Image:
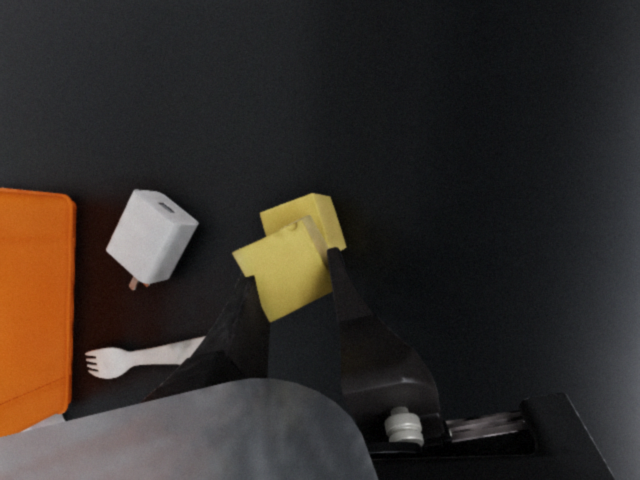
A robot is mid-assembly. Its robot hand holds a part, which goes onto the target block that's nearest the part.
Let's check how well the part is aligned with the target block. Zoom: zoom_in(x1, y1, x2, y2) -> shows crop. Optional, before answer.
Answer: zoom_in(220, 130, 420, 330)
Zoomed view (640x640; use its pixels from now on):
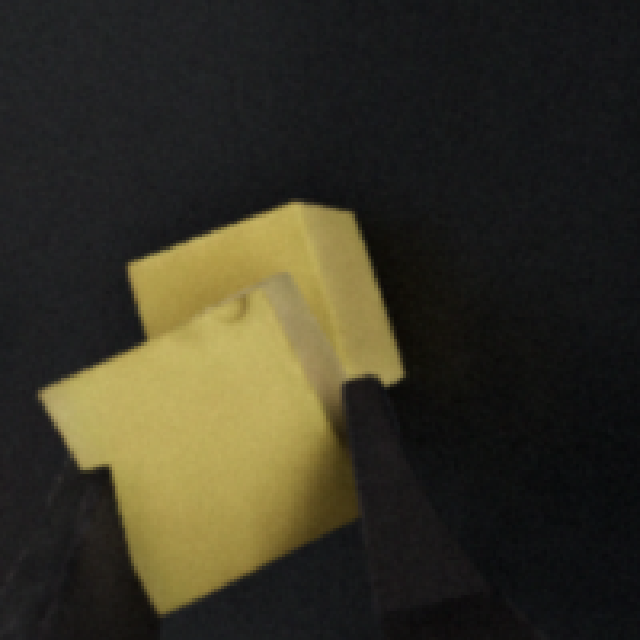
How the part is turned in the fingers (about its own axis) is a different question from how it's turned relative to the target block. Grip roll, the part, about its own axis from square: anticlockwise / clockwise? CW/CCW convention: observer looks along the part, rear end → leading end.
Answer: anticlockwise
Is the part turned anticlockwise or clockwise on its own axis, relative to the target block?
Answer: anticlockwise
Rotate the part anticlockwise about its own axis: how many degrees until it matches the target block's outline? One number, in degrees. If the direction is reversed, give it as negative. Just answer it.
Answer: -11
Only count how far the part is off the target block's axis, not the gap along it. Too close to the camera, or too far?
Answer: Too close.
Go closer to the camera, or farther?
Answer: Farther.
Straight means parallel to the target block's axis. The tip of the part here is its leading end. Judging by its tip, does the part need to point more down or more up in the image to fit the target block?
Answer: down
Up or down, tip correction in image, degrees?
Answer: Down 6°
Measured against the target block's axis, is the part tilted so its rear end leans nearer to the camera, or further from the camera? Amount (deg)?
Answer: 12 deg nearer
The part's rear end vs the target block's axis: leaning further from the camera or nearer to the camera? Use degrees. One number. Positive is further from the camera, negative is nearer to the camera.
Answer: -12
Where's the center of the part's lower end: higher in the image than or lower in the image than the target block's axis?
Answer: lower
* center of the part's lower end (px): [250, 409]
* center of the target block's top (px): [234, 327]
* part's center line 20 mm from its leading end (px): [227, 434]
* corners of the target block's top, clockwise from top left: [123, 262], [296, 200], [354, 397], [176, 448]
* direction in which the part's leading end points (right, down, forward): [0.11, -0.12, 0.99]
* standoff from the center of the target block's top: 0.8 cm
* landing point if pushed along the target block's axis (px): [268, 404]
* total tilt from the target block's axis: 14 deg
